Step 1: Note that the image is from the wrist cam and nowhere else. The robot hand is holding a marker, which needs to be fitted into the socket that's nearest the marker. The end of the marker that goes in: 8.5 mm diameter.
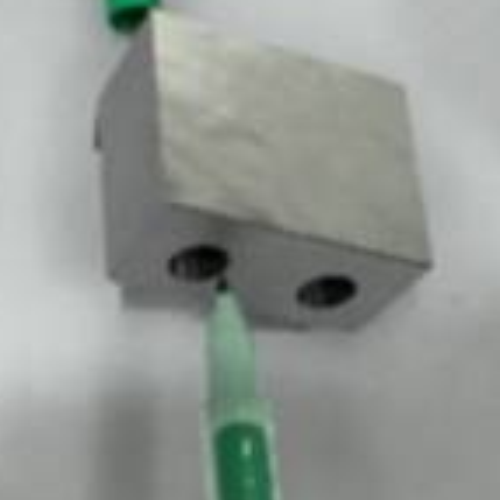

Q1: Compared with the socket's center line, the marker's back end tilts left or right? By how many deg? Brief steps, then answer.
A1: Leading end at x=221, y=271
30 mm back along its center line: x=237, y=437
If it were straight, that would be at x=236, y=437
The difference has a component of 1.7 px right
At about 6.63 px/mm, that's 1.7 / 6.63 = 0.3 mm
Its back end leans asin(0.3 / 30) = 1° that way, so its leading end points left
Final answer: Right, 1°
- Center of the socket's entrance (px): x=198, y=263
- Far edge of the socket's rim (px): x=200, y=281
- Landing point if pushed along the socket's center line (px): x=221, y=271
